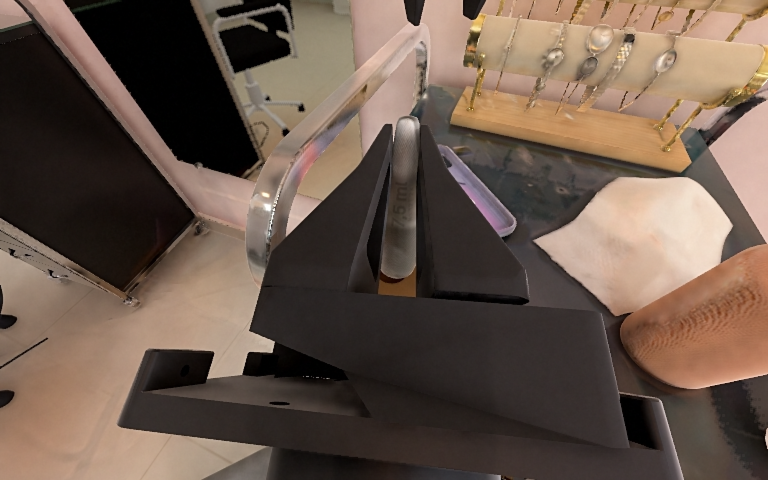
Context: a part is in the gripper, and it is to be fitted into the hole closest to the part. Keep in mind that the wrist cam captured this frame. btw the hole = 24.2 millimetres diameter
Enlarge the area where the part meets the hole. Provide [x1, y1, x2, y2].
[230, 110, 510, 390]
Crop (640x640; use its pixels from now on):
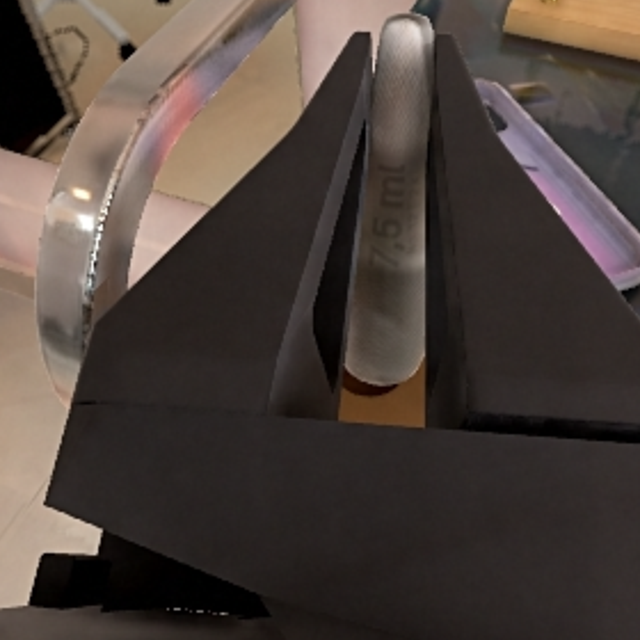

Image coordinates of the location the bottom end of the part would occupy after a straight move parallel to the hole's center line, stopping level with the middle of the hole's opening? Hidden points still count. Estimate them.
(378, 407)

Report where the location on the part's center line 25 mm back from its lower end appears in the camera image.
(386, 289)

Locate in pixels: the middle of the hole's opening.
(369, 363)

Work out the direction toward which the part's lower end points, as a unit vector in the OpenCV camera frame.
[-0.01, 0.72, 0.70]

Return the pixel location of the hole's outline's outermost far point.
(370, 331)

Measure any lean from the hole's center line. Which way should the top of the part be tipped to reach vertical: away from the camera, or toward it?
toward

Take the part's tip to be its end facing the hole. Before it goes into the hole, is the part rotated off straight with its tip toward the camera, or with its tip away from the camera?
It's rotated with its tip toward the camera.

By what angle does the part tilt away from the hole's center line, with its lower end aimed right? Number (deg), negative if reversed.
-1

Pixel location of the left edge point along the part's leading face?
(342, 355)

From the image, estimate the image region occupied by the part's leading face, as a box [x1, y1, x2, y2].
[342, 329, 420, 388]

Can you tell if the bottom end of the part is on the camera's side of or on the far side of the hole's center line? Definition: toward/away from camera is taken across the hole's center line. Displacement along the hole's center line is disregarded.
camera's side

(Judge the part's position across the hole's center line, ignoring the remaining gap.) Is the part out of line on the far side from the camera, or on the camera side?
On the camera side, 15.6 mm.

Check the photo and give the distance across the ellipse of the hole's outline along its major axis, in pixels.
76

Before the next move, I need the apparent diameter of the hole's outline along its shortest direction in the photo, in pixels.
65

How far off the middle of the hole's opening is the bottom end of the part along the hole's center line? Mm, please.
28.4 mm

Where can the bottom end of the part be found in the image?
(381, 357)

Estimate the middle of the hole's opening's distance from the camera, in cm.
20.0 cm

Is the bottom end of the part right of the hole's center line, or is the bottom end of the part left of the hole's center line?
right

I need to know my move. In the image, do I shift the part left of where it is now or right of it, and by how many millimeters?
Left of it, 3.5 mm
